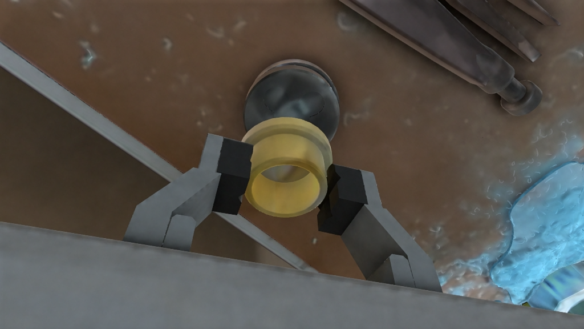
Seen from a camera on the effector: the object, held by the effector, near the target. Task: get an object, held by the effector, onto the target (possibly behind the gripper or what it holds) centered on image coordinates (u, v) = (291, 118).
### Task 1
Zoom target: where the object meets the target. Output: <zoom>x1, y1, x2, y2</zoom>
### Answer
<zoom>160, 20, 400, 260</zoom>
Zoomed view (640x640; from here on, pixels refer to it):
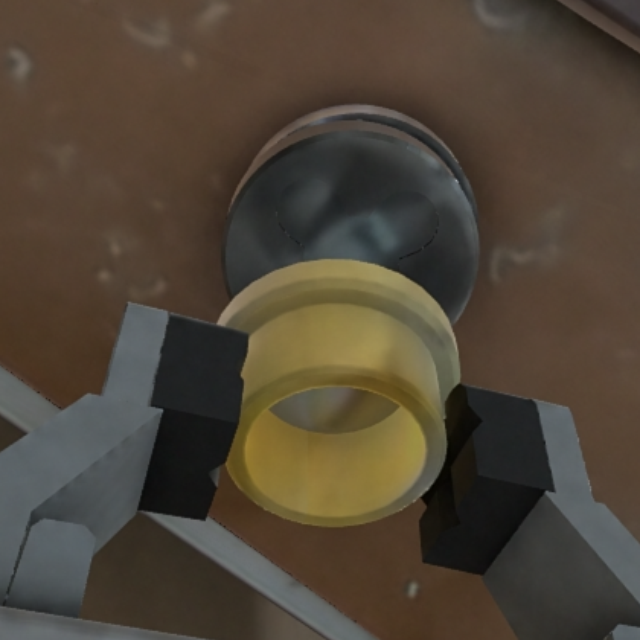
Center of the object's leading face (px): (333, 364)
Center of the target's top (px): (351, 262)
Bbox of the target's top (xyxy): [220, 131, 480, 378]
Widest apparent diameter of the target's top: 260 px
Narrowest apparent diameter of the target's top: 245 px
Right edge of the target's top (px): (480, 249)
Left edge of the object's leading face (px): (210, 374)
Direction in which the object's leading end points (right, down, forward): [-0.03, -0.64, 0.77]
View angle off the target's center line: 20°
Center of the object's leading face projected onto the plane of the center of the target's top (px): (324, 236)
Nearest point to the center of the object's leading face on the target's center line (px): (370, 398)
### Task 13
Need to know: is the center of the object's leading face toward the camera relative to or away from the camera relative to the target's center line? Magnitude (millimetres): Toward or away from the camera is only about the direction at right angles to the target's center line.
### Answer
Toward, 6 mm
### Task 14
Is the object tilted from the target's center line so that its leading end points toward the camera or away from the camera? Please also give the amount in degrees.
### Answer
Toward, 12°
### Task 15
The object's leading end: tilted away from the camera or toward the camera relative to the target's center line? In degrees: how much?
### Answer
Toward, 12°
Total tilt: 13°
